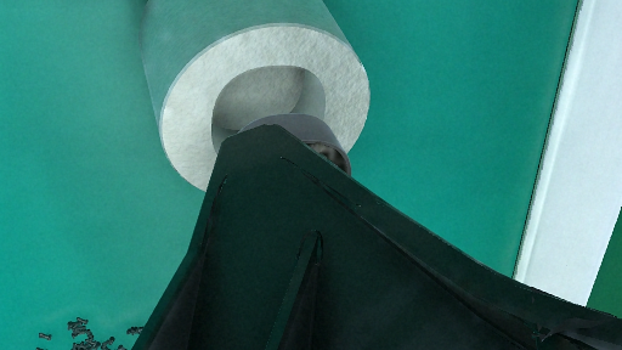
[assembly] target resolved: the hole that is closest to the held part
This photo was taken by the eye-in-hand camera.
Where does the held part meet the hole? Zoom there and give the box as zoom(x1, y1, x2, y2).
zoom(100, 0, 380, 280)
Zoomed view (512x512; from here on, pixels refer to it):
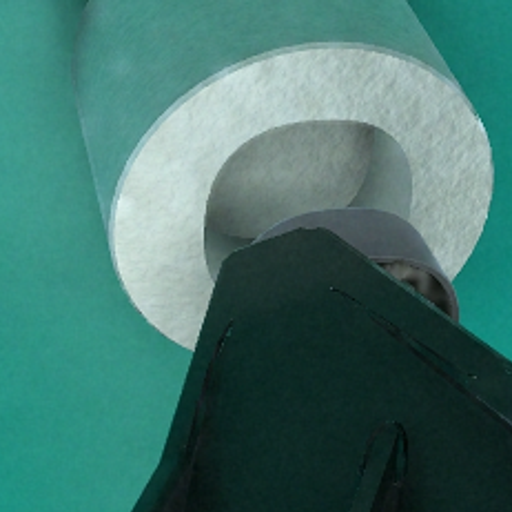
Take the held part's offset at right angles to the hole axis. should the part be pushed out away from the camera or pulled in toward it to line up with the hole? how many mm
pulled in toward the camera, 2 mm
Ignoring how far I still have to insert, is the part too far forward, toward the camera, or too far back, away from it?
It's too far back.
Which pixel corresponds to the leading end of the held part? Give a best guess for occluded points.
(326, 297)
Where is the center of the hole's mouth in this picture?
(309, 221)
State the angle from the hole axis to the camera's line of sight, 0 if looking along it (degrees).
40
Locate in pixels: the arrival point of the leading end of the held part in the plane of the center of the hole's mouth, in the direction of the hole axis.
(301, 236)
